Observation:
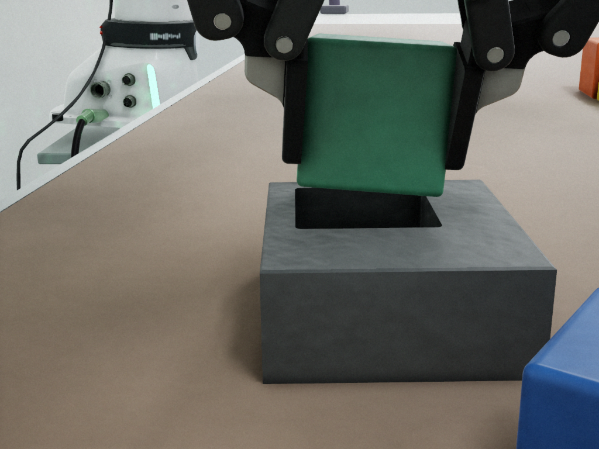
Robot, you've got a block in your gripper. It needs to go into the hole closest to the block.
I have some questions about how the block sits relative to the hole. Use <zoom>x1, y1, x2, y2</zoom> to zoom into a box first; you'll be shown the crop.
<zoom>220, 0, 560, 340</zoom>
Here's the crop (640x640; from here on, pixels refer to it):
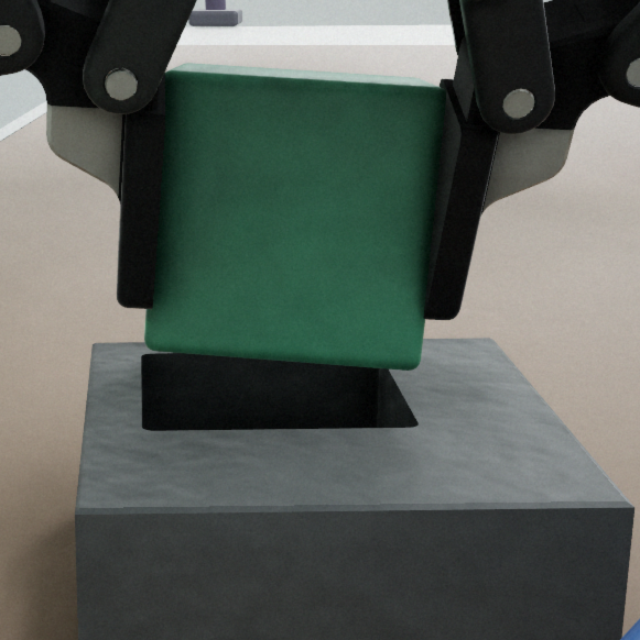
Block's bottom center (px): [280, 335]
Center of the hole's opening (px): [269, 387]
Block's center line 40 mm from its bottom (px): [298, 127]
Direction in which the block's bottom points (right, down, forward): [-0.06, 0.96, 0.26]
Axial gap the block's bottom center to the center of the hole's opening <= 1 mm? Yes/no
No
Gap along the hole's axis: 11 mm
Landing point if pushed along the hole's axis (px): [279, 386]
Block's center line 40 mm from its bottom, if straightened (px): [284, 128]
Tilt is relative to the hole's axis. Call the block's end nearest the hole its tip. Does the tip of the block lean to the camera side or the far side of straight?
It leans to the camera side, by 3.7°.
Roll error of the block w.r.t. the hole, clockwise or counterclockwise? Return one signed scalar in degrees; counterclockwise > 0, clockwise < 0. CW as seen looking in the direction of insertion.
-5.4
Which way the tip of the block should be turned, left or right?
It should be turned to the right.
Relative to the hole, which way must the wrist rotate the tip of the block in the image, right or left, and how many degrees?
Right, 3.7 degrees
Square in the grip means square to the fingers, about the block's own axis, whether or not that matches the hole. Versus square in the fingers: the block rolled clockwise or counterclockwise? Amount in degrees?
Clockwise, 6.0 degrees
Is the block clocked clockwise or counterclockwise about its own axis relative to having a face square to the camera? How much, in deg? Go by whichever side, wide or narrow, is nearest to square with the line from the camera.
Counterclockwise, 1.0 degrees
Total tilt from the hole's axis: 5.3 degrees
